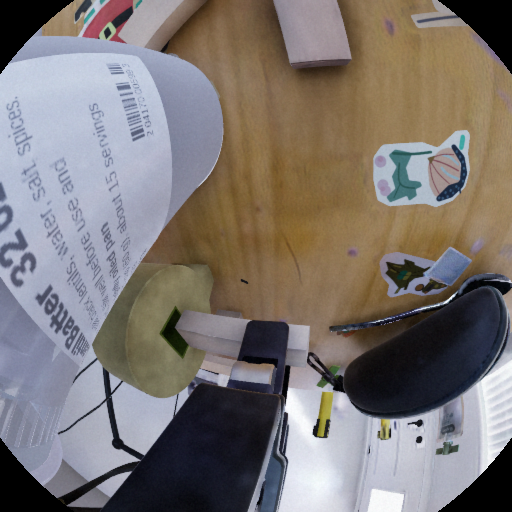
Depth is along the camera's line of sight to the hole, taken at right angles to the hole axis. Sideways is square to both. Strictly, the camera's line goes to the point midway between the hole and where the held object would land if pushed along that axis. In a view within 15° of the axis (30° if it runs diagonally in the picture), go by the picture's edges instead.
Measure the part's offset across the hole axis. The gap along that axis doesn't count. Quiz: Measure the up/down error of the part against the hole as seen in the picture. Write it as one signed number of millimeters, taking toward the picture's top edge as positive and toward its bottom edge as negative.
+4 mm
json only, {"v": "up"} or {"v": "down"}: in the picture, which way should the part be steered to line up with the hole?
{"v": "down"}
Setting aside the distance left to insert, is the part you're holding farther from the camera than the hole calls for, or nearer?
Farther
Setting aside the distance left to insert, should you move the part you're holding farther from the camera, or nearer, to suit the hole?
Nearer
